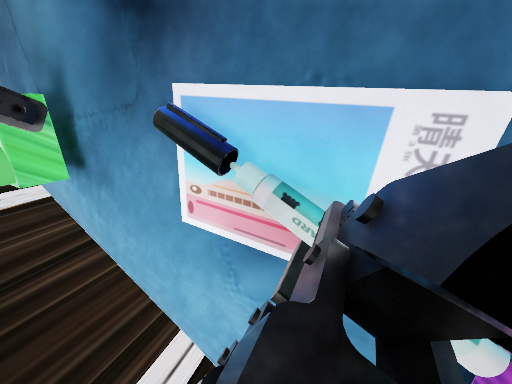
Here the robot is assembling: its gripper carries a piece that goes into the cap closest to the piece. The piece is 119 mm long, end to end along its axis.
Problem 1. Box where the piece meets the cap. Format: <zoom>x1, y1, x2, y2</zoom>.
<zoom>170, 130, 300, 260</zoom>
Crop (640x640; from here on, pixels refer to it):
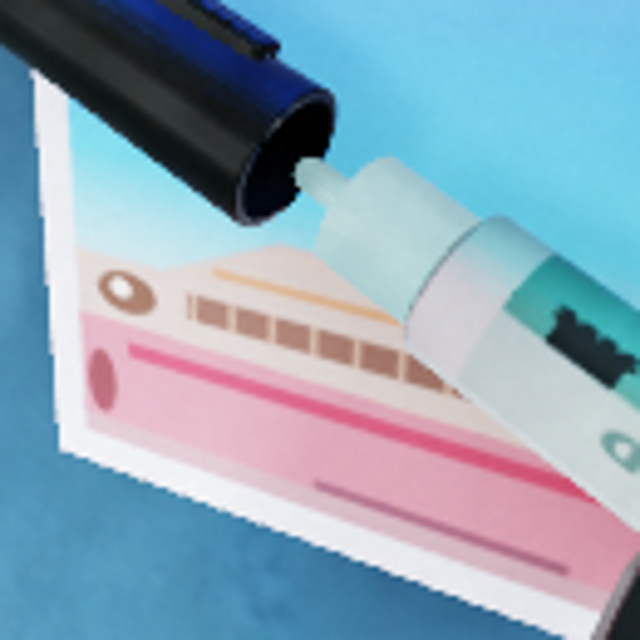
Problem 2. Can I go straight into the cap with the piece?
Not yet. Tilt the piece's back end 2° up in the image and 2° farther from the camera, pivoting on its leading end. Then slide it straight in.
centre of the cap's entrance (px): (288, 161)
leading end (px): (298, 165)
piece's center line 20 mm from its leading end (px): (454, 281)
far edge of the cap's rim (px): (310, 175)
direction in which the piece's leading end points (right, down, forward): [-0.77, -0.59, 0.25]
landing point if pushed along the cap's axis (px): (290, 159)
